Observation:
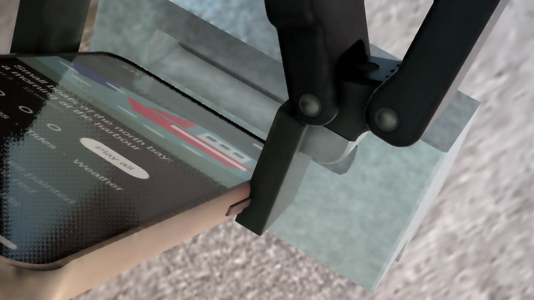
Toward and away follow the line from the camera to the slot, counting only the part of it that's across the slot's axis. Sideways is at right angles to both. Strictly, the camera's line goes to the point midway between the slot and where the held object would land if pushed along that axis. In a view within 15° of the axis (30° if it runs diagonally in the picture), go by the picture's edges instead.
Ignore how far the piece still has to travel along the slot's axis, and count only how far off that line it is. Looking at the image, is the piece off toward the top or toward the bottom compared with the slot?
It's off toward the top of the image.
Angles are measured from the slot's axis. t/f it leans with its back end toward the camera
true
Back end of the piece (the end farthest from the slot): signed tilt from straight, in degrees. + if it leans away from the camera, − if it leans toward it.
-20°
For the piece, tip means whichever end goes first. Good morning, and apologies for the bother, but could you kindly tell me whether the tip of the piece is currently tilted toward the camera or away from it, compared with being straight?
Away
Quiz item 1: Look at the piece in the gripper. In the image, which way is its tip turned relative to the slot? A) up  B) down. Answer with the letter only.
B
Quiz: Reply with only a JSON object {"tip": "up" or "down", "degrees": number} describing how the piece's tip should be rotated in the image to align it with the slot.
{"tip": "up", "degrees": 10}
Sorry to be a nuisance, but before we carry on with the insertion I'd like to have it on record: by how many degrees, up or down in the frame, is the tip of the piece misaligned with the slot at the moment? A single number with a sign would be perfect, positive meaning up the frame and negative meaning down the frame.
-10°
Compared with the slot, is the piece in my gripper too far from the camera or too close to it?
It's too far from the camera.
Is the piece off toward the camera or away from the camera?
away from the camera
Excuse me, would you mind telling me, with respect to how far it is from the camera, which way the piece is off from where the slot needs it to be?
Too far from the camera
